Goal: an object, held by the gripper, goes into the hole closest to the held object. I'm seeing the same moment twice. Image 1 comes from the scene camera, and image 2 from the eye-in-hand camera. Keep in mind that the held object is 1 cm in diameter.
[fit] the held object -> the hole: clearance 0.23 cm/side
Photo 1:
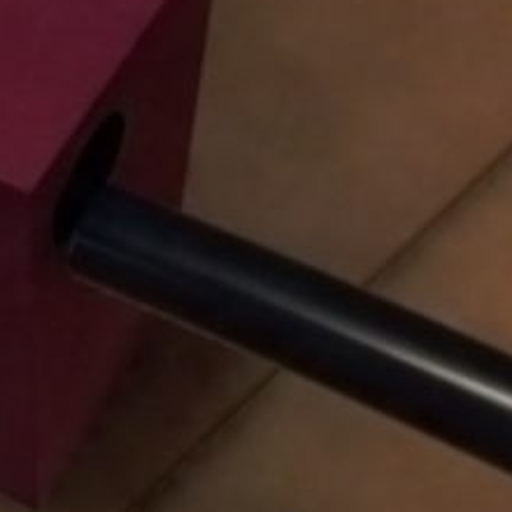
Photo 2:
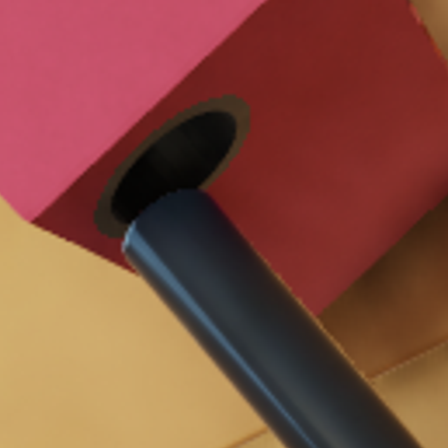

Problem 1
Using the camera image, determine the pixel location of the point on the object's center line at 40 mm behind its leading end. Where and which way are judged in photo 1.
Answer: (474, 397)
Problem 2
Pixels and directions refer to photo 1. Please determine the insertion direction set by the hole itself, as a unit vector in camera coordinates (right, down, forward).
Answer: [-0.87, -0.47, 0.14]
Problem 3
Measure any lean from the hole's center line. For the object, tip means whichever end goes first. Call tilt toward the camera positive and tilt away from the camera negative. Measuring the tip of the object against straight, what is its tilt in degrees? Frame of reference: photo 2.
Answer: -9°
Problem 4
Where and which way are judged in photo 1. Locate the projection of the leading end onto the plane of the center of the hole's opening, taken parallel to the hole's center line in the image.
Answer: (67, 217)
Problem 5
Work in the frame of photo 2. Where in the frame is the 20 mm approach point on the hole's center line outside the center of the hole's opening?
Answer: (324, 331)
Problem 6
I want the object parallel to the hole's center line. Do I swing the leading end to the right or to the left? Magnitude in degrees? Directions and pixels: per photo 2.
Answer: left, 2 deg
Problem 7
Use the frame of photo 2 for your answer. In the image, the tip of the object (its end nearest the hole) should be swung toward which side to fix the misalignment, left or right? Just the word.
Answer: left
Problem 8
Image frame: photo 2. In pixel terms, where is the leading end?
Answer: (166, 225)
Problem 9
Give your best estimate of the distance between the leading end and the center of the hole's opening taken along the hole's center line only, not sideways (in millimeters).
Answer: 2.7 mm
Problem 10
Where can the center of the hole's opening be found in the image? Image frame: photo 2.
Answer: (175, 168)
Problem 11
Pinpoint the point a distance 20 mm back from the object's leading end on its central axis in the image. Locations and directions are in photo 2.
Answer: (300, 383)
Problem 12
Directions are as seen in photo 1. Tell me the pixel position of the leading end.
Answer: (92, 229)
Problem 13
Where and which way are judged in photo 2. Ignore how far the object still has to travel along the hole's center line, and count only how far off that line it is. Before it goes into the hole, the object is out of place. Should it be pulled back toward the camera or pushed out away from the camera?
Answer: Pulled back
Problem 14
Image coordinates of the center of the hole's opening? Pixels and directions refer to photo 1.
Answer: (89, 178)
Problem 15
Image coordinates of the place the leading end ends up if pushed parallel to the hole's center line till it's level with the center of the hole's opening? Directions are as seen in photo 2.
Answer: (146, 202)
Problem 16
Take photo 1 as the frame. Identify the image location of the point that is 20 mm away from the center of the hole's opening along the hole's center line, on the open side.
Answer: (273, 267)
